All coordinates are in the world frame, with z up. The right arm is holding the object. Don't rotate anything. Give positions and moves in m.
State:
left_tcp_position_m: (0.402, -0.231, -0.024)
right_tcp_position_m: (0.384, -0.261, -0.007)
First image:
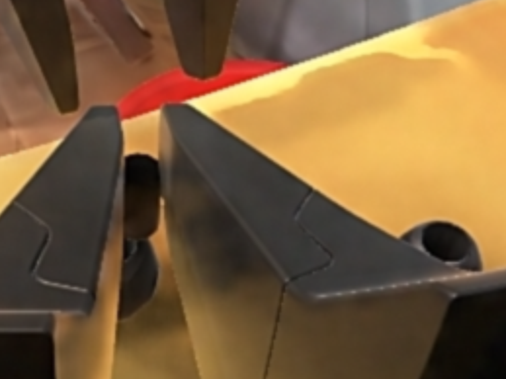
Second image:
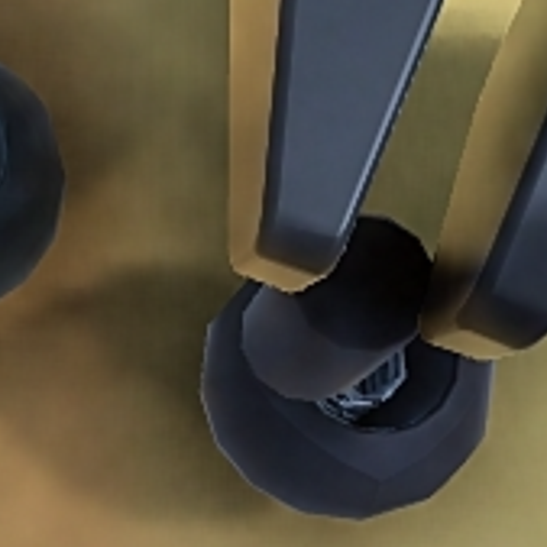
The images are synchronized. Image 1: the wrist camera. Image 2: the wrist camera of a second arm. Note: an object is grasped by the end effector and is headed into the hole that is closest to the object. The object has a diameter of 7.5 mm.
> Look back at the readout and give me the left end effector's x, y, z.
(0.402, -0.231, -0.024)
